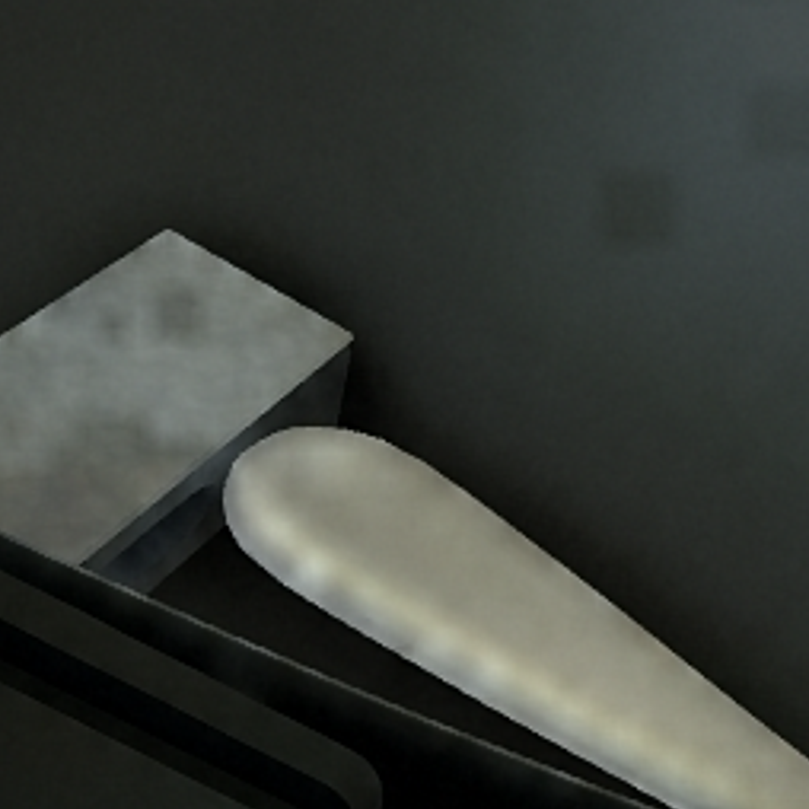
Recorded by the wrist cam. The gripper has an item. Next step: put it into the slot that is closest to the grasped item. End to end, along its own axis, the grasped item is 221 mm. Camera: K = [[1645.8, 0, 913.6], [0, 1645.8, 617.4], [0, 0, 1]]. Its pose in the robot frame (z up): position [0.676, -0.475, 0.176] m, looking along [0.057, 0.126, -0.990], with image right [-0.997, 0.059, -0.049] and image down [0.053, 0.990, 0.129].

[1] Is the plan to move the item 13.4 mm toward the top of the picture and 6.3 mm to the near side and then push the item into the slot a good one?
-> Not yet. That move goes the wrong way. Tilt the item's rear end 4° toward the top of the picture and 3° to the far side, pivoting on its leading end. Shift the item 13.4 mm toward the bottom of the picture and 6.3 mm to the near side. Then push it straight in.
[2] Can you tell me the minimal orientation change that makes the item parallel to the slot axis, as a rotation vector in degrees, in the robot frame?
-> [-2, -4, 3]
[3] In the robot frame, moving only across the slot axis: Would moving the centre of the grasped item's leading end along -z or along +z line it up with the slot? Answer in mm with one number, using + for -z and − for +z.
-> -9.8
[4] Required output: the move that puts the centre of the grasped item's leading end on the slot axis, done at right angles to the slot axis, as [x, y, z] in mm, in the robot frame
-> [6.0, 9.2, 9.8]
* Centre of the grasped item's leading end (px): (251, 450)
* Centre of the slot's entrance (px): (142, 554)
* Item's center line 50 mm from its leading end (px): (682, 736)
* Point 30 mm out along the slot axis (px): (430, 717)
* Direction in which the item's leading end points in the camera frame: [-0.84, -0.55, 0.05]
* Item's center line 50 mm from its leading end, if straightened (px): (704, 707)
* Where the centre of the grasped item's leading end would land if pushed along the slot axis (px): (244, 446)
